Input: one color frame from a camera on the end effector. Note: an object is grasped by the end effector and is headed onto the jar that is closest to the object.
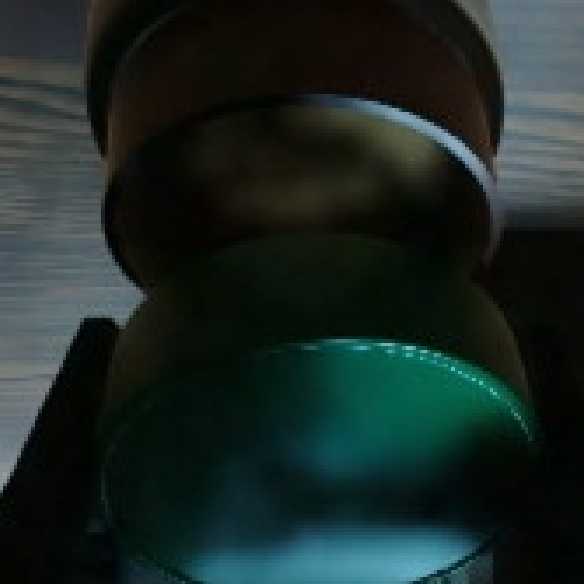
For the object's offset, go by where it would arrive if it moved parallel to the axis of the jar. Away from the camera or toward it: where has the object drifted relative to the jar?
Away from it
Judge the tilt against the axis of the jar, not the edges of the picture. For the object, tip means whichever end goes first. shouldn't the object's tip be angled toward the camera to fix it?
yes
